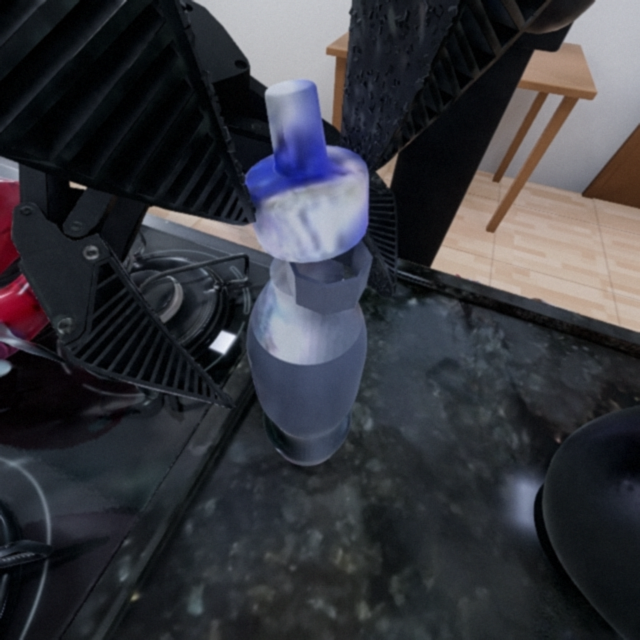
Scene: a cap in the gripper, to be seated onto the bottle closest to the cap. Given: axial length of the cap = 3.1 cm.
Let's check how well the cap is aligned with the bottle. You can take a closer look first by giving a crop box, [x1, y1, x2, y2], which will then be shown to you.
[150, 60, 450, 360]
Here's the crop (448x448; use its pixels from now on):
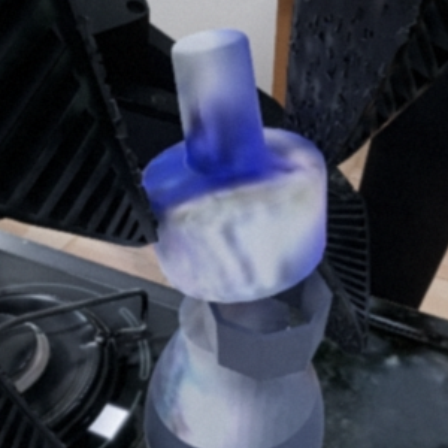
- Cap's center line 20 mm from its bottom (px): (223, 131)
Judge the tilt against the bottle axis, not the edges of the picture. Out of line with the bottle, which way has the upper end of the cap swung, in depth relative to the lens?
Away from the lens
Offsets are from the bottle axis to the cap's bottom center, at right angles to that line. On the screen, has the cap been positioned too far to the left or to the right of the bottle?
It has been positioned too far to the left.
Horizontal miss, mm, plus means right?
-5 mm
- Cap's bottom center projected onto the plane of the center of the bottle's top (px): (241, 277)
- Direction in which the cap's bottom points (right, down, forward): [0.11, 0.62, 0.77]
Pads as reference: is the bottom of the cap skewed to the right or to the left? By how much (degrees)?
0°
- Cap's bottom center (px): (241, 249)
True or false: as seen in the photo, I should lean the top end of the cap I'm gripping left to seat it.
False
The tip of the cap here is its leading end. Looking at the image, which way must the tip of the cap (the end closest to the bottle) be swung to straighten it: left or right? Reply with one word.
left
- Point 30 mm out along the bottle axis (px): (280, 122)
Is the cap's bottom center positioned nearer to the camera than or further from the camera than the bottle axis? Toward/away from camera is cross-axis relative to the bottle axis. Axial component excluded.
Further
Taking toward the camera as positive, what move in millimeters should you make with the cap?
3 mm
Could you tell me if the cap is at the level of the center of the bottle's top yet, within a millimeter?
No
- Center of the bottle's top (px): (267, 291)
